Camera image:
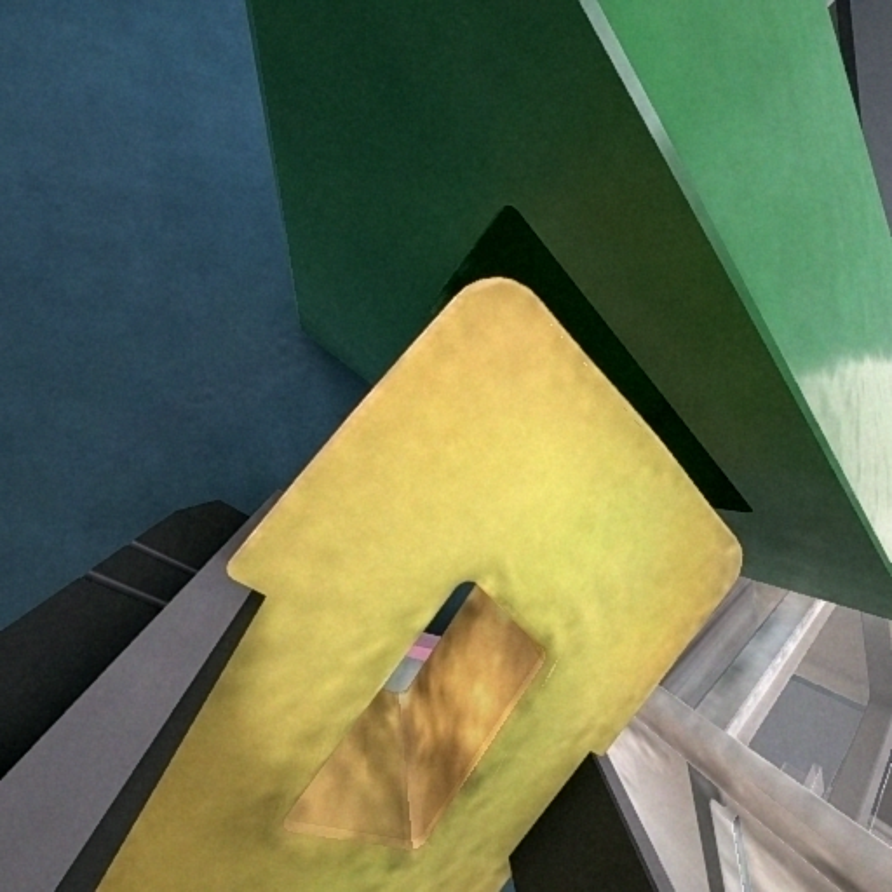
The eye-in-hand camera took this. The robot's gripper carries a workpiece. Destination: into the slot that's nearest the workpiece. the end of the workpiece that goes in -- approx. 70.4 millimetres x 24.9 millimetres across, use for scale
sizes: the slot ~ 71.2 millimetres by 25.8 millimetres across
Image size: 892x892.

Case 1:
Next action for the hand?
Tilt the workpiece's tail end 11° right and 10° closer to the camera, pivoting on its leading end. Shift the workpiece 2 mm left and 1 mm farther from the camera. Then push it straight in.

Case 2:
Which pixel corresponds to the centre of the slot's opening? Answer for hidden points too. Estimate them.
(591, 411)

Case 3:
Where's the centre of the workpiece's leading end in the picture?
(596, 426)

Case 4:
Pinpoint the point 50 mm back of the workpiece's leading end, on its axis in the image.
(428, 642)

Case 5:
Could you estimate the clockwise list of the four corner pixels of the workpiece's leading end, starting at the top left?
(455, 321), (520, 263), (751, 541), (627, 493)

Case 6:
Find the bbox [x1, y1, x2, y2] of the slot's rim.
[426, 197, 756, 514]

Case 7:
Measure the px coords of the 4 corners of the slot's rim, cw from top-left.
(507, 197), (756, 514), (624, 495), (426, 308)

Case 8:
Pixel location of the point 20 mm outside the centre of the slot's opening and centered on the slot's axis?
(548, 500)

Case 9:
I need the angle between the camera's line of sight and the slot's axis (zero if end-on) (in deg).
57°

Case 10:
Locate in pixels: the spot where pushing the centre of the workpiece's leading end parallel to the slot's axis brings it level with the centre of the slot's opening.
(603, 411)

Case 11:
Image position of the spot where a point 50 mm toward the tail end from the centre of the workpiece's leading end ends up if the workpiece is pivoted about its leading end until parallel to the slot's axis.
(461, 714)

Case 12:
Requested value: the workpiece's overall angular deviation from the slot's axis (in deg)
15°
